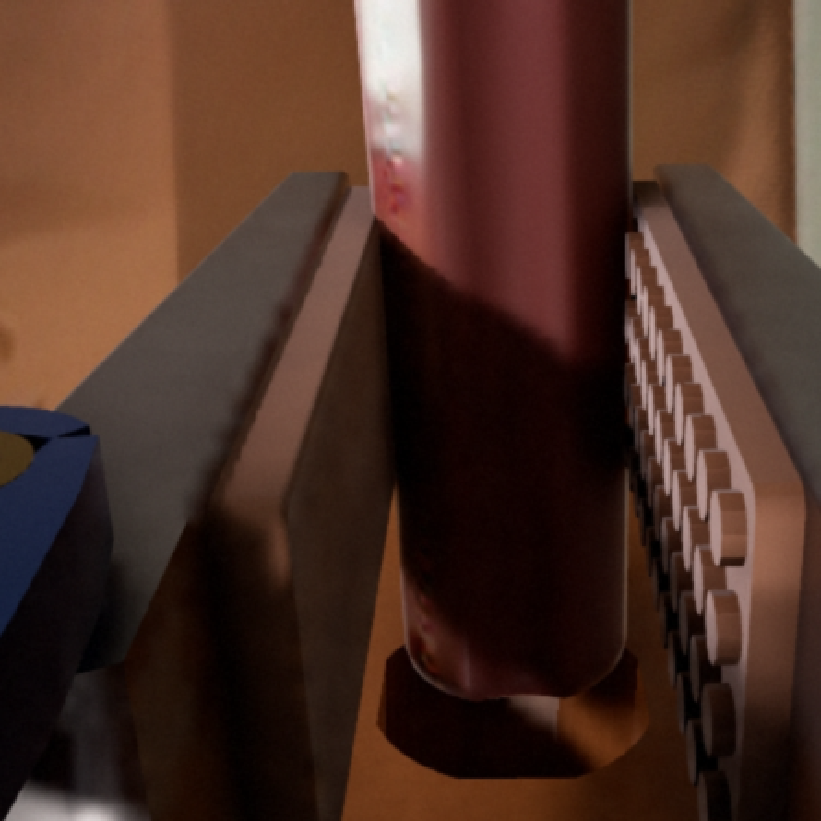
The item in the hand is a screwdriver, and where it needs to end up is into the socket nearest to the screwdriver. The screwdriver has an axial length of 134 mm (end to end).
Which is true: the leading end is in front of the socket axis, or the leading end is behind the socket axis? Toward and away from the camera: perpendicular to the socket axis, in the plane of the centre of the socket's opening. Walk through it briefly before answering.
Leading end at [519, 647], socket at [515, 691]
Gap along the axis ≈ 0.7 mm
Pushed straight in, it lands at [519, 654]
Its miss has a component of 36.7 px away from the viewer
Scale that way ≈ 6.82 px/mm
Offset = 36.7 / 6.82 = 5.4 mm
Answer: Behind
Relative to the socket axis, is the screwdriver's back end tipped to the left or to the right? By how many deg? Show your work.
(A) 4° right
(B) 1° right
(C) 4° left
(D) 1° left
Leading end at [519, 647]
50 mm back along its center line: [498, 18]
If it were straight, that would be at [544, 18]
The difference has a component of 46.5 px to the left
At about 14.71 px/mm, that's 46.5 / 14.71 = 3.2 mm
Its back end leans asin(3.2 / 50) = 4° that way, so its leading end points to the right
Answer: C
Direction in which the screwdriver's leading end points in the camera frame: [0.01, 0.92, 0.40]
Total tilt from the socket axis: 4°
